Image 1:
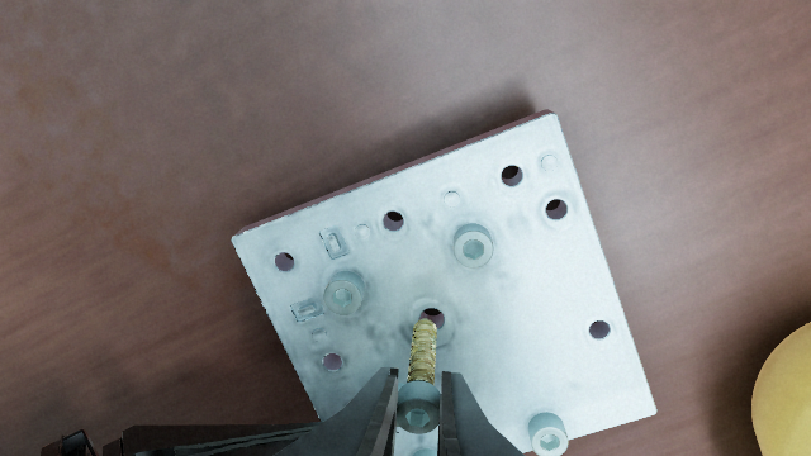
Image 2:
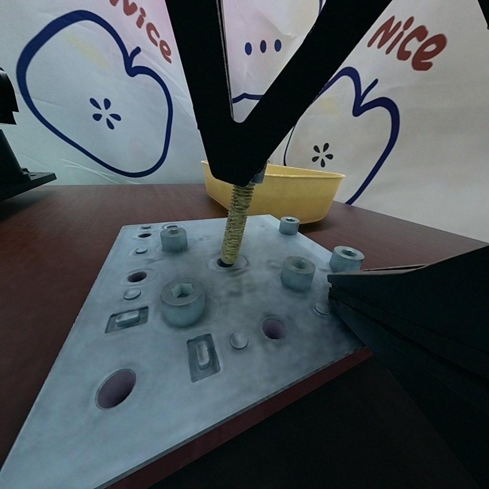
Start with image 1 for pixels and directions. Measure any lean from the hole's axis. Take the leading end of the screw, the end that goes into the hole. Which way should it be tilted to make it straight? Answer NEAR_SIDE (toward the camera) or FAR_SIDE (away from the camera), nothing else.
FAR_SIDE
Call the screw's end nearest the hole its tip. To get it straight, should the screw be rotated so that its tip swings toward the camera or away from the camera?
Away from the camera
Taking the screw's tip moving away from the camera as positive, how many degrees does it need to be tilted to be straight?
9°
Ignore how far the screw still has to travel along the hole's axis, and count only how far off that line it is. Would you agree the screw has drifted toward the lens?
No
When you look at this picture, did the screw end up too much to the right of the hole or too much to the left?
left
